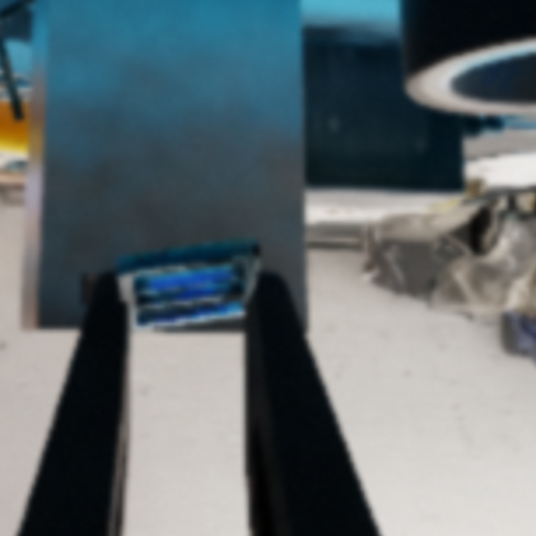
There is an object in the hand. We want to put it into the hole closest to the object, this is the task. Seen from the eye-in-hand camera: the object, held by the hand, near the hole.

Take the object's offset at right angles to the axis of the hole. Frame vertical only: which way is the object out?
Toward the bottom
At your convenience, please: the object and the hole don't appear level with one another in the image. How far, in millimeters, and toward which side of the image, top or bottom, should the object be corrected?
Toward the top, 4 mm
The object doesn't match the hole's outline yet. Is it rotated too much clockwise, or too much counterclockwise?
It's rotated too much counterclockwise.
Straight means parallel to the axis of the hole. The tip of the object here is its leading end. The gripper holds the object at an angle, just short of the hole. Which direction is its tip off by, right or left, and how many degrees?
Right, 10 degrees
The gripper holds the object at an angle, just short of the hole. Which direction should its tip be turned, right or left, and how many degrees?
Left, 10 degrees
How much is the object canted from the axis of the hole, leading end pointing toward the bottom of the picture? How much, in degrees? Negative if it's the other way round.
8
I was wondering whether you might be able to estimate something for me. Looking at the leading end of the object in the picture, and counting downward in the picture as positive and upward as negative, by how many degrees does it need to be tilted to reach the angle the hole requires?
-8°
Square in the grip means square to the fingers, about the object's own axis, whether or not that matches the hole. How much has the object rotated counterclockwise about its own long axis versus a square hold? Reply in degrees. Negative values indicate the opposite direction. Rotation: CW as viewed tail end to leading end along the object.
8
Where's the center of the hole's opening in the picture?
(148, 290)
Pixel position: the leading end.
(187, 316)
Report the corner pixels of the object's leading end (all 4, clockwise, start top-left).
(124, 317), (247, 301), (250, 315), (126, 330)
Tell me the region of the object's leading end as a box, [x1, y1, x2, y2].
[124, 301, 250, 330]
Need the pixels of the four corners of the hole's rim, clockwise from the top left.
(86, 274), (208, 277), (208, 306), (85, 304)
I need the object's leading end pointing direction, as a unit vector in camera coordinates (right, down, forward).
[-0.07, 0.35, 0.94]
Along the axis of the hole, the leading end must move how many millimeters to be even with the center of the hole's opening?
Hard to tell when looking along the axis: probably 19 to 35 mm. A side view would help.
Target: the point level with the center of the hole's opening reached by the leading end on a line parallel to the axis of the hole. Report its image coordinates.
(146, 317)
